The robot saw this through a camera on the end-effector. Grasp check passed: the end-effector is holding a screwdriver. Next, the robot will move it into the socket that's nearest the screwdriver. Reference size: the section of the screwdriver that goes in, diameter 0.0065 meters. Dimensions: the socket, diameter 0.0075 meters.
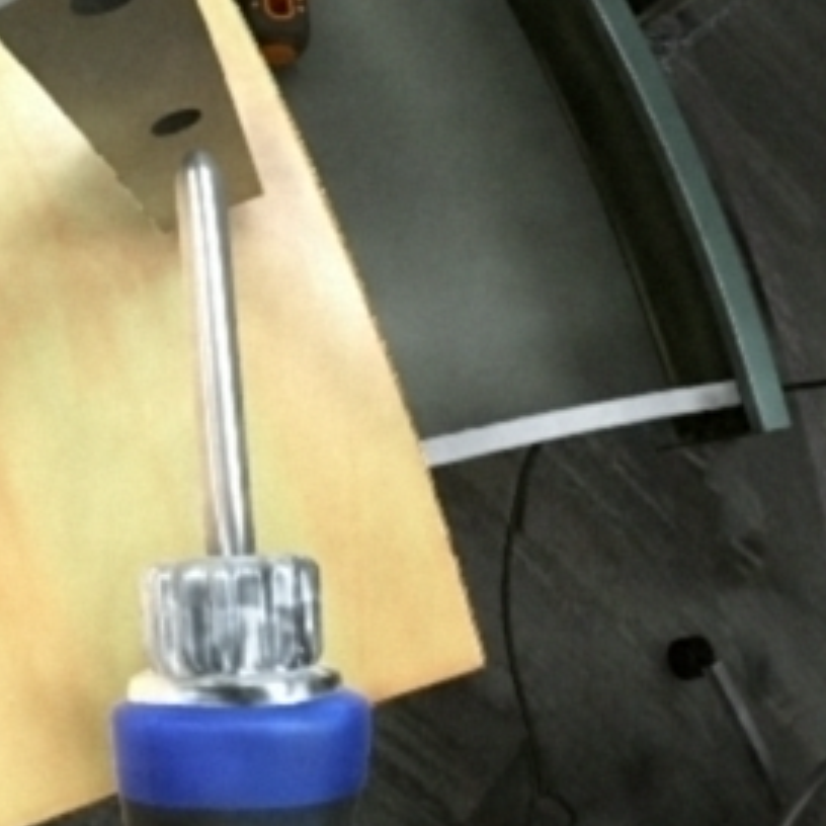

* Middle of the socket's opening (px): [176, 122]
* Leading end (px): [197, 153]
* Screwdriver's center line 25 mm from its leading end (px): [211, 321]
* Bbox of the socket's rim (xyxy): [150, 108, 201, 135]
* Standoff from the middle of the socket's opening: 7.0 mm
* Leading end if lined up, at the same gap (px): [196, 161]
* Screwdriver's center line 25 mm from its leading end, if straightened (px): [273, 309]
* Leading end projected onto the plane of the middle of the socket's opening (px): [176, 113]
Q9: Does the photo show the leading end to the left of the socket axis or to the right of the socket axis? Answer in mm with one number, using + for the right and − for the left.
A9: +0.6
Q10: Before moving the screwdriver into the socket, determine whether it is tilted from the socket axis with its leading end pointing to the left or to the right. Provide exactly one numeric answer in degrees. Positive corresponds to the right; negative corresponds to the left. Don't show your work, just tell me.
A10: +18.8
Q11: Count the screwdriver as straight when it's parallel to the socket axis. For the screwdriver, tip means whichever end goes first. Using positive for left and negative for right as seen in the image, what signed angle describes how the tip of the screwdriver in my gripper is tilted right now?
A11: -18.8°
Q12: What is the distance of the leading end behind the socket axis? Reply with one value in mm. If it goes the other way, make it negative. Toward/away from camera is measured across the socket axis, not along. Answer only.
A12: -3.0
